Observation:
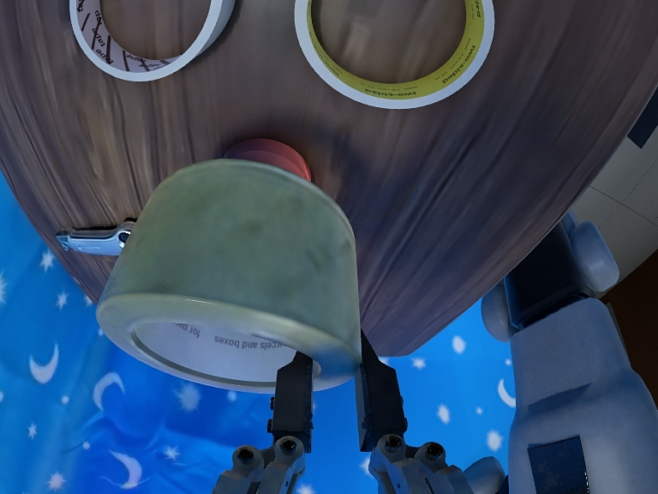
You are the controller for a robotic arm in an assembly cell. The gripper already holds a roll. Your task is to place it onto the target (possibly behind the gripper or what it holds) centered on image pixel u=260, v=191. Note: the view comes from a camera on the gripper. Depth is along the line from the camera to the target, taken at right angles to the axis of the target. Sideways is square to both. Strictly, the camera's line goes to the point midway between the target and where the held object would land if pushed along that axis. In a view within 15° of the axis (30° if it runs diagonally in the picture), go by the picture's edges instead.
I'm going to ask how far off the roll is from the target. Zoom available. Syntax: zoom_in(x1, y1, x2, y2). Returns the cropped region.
zoom_in(50, 80, 440, 470)
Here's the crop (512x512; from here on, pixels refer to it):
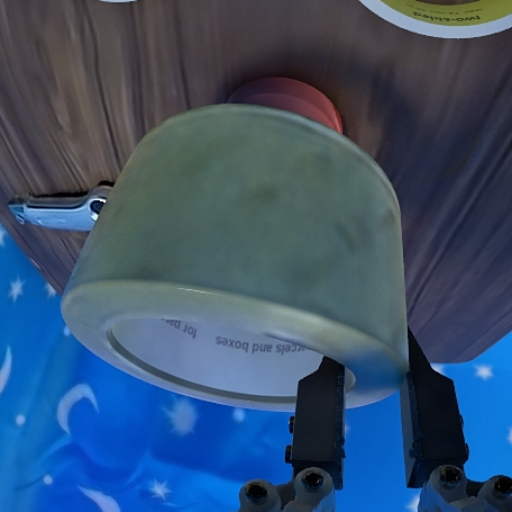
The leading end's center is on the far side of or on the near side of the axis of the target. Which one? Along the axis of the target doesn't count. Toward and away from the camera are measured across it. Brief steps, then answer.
Leading end at (258, 221), target at (276, 146)
Gap along the axis ≈ 58.8 mm
Pushed straight on, it lands at (281, 129)
Its miss has a component of 17.7 px to the near side
Scale that way ≈ 1.43 px/mm
Offset = 17.7 / 1.43 = 12.4 mm
=> near side
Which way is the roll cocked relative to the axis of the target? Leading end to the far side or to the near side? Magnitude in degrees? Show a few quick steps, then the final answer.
If it were straight, the roll would be seen about 54° from end-on
It's seen about 52° from end-on
Its rear end leans 54 - 52 = 2° to the near side, so its leading end points to the far side
=> far side, 2°
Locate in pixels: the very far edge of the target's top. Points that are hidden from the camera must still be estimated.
(265, 187)
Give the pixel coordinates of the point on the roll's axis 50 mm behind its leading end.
(235, 334)
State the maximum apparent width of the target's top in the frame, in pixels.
125 px
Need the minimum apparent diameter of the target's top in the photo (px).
92 px
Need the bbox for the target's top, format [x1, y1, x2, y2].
[215, 93, 339, 189]
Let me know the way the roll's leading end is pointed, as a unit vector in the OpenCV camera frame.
[0.01, -0.77, 0.64]
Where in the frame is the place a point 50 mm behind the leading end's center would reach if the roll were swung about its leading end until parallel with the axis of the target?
(233, 336)
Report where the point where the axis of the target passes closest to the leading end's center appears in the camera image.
(253, 237)
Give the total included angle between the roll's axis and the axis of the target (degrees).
2°
